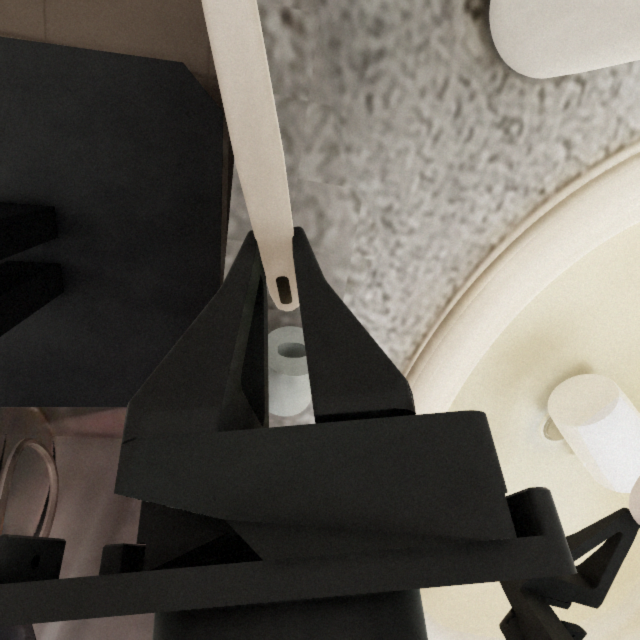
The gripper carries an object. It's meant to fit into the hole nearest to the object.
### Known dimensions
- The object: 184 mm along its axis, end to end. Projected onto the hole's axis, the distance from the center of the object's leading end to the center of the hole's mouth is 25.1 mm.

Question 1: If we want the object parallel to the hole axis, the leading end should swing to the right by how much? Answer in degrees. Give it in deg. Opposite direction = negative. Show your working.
Leading end at (288, 308)
50 mm back along its center line: (271, 219)
If it were straight, that would be at (306, 203)
The difference has a component of 30.1 px to the left
At about 3.22 px/mm, that's 30.1 / 3.22 = 9.3 mm
Its rear end leans asin(9.3 / 50) = 11° that way, so its leading end points to the right
Answer: -11
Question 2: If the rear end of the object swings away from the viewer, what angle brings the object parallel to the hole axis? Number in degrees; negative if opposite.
11
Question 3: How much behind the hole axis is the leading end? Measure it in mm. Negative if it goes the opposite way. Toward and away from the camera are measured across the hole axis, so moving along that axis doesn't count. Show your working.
Leading end at (288, 308), hole at (292, 350)
Gap along the axis ≈ 25.1 mm
Pushed straight in, it lands at (282, 344)
Its miss has a component of 3.3 px away from the viewer
Scale that way ≈ 1.78 px/mm
Offset = 3.3 / 1.78 = 1.9 mm
Answer: 1.9
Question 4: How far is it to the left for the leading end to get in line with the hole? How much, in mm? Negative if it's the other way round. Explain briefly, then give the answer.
Leading end at (288, 308), hole at (292, 350)
Gap along the axis ≈ 25.1 mm
Pushed straight in, it lands at (282, 344)
Its miss has a component of 11.0 px to the left
Scale that way ≈ 2.22 px/mm
Offset = 11.0 / 2.22 = 5.0 mm
Answer: -5.0
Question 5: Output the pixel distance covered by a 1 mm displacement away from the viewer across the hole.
1.8
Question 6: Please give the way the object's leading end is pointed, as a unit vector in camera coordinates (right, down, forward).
[0.04, 0.51, 0.86]
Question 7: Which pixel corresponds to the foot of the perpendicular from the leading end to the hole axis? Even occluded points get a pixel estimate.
(300, 313)
